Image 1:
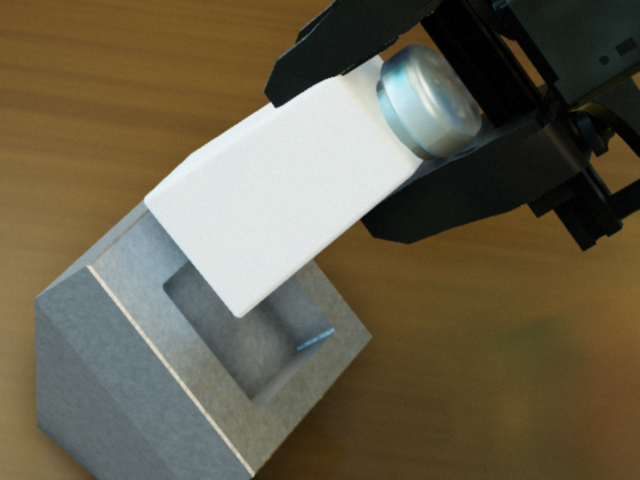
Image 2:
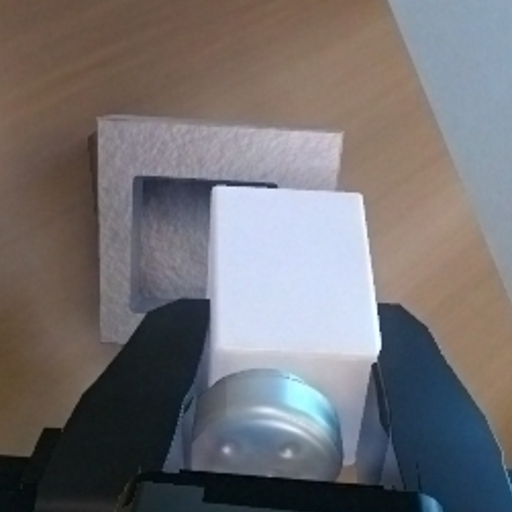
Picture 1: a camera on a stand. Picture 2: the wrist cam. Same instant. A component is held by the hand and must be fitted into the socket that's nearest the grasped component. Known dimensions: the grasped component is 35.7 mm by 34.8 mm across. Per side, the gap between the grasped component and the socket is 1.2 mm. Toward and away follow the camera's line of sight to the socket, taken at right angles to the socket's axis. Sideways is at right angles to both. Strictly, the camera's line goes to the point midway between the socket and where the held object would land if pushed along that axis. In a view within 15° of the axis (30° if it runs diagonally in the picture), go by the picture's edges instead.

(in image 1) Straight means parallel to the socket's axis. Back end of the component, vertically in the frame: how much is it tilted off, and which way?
4°, up
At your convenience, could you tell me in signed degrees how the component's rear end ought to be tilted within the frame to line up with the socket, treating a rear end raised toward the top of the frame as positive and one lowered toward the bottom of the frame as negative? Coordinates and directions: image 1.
-4°
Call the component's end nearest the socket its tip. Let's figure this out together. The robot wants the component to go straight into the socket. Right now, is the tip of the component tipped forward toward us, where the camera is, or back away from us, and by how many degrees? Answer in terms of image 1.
Forward toward us, 17 degrees.
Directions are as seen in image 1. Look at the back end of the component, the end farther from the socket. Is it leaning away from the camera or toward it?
Away
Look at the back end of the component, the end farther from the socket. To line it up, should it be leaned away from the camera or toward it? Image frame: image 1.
Toward it
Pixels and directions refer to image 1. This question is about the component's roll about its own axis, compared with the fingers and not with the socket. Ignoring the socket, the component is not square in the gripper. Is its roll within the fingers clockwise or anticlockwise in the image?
Clockwise
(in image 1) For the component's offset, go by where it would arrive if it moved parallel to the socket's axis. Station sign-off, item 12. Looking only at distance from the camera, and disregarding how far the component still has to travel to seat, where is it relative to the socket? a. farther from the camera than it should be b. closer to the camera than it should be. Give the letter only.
b
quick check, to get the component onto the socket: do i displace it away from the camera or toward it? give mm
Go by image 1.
away from the camera, 6.5 mm
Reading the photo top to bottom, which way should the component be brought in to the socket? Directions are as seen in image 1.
Toward the bottom
